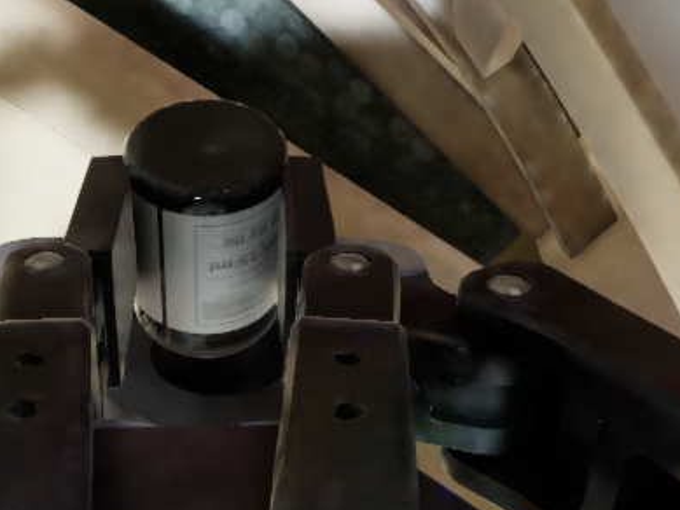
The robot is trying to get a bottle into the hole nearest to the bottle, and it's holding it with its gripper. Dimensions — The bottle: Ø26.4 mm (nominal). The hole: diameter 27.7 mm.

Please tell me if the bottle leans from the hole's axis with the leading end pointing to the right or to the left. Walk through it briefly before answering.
Leading end at [206, 340]
30 mm back along its center line: [205, 219]
If it were straight, that would be at [196, 199]
The difference has a component of 7.4 px to the right
At about 5.92 px/mm, that's 7.4 / 5.92 = 1.2 mm
Its rear end leans asin(1.2 / 30) = 2° that way, so its leading end points to the left
Final answer: Left

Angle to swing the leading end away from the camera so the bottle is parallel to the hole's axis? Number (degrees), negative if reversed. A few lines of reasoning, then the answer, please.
If it were straight, the bottle would be seen about 54° from end-on
It's seen about 42° from end-on
Its rear end leans 54 - 42 = 12° nearer to the camera, so its leading end points further from the camera
Final answer: -12

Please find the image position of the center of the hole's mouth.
[223, 349]

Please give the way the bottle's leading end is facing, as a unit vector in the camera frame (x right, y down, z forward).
[0.01, 0.70, 0.72]

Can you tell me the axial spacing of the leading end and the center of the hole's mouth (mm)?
2.4

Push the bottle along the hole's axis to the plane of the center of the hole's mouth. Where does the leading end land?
[206, 350]
